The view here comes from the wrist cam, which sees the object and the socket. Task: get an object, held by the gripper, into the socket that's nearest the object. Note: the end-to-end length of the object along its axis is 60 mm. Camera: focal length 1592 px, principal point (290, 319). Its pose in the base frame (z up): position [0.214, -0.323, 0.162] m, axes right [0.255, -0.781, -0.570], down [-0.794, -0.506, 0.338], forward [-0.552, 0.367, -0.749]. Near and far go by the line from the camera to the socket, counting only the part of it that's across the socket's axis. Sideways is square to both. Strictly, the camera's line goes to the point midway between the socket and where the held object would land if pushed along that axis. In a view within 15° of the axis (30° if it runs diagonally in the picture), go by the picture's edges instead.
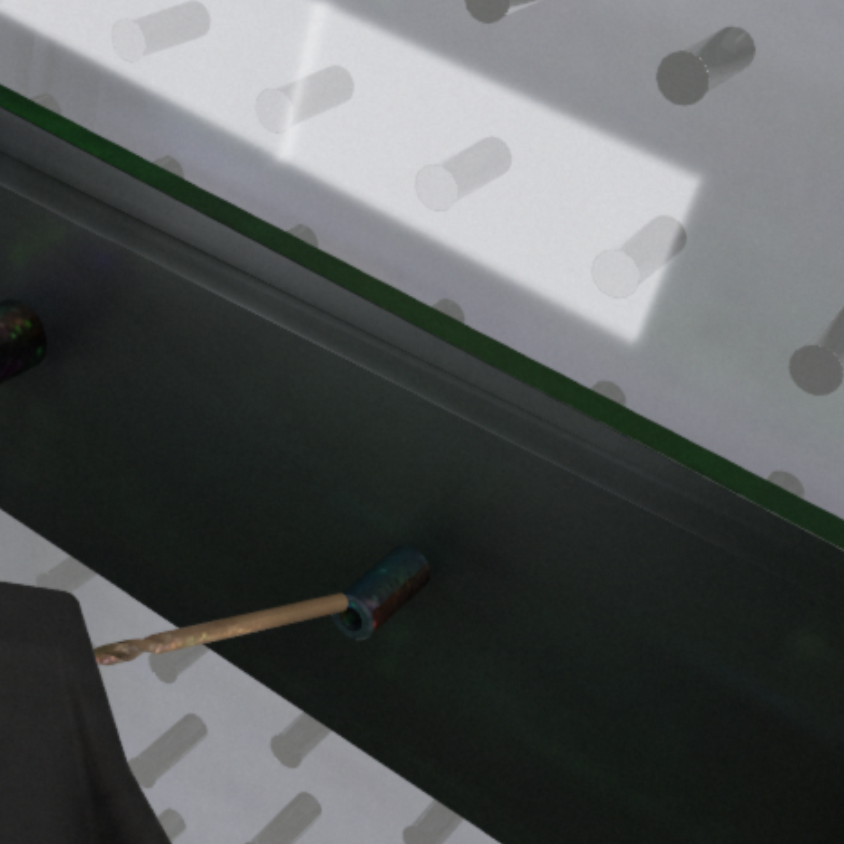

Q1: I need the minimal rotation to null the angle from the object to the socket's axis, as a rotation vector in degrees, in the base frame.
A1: [17, -10, 0]
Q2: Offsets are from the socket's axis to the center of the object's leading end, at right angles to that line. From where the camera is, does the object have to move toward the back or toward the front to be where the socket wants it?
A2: back
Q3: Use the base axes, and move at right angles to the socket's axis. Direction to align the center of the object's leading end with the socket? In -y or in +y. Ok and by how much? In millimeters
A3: -y, 1.2 mm
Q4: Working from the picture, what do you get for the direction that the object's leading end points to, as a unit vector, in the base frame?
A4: [-0.17, -0.29, -0.94]
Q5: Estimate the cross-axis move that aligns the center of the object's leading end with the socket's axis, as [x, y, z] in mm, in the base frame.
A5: [-3.3, -1.2, 0.0]
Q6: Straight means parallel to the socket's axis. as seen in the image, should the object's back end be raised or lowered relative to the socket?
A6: it should be lowered.
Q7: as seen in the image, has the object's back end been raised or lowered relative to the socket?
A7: it's been raised.
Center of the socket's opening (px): (350, 619)
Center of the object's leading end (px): (342, 601)
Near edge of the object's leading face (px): (347, 597)
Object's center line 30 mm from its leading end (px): (154, 644)
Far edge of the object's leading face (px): (337, 606)
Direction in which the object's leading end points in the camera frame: [0.72, -0.04, 0.69]
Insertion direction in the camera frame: [0.57, -0.34, 0.75]
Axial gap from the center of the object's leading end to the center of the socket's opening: 1.8 mm
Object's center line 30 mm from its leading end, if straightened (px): (194, 729)
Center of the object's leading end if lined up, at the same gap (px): (343, 625)
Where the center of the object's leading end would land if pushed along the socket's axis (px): (350, 595)
